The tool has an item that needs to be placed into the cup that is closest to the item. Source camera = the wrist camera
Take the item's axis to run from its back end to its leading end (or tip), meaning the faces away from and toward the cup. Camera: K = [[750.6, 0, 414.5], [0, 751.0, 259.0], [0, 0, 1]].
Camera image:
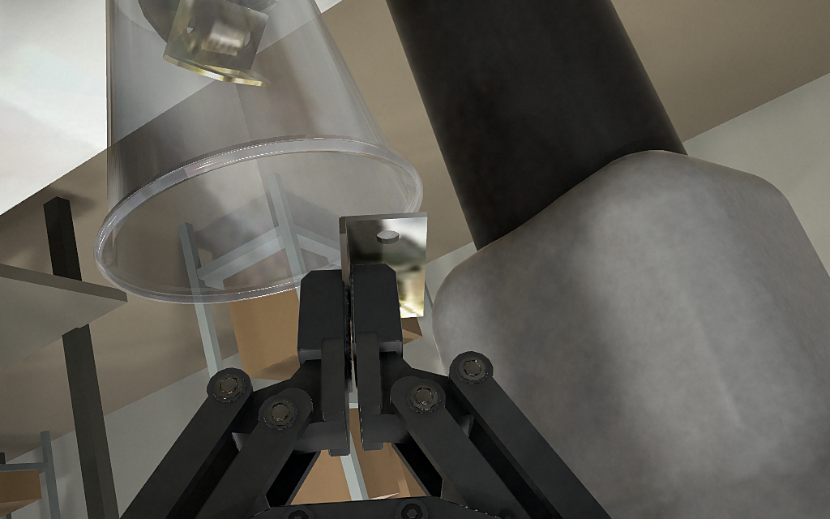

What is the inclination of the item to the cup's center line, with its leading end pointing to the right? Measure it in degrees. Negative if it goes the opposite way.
13
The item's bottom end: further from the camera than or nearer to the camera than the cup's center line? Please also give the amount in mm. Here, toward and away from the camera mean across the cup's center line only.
nearer, 3 mm
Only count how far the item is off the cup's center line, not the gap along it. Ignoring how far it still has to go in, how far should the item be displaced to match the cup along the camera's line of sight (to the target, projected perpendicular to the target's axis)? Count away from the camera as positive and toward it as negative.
+3 mm
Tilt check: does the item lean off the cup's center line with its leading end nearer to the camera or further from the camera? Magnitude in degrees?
further, 11°
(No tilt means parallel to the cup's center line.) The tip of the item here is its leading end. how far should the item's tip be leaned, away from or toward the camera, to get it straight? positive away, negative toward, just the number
-11°
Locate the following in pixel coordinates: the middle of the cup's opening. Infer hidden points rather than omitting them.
[269, 237]
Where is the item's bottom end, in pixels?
[385, 269]
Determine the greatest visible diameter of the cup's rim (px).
310 px
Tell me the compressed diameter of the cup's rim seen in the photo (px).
130 px
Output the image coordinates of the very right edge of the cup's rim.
[413, 197]
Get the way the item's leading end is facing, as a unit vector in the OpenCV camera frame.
[-0.07, -0.84, 0.53]
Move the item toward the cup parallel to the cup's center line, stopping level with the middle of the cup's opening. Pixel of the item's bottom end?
[365, 204]
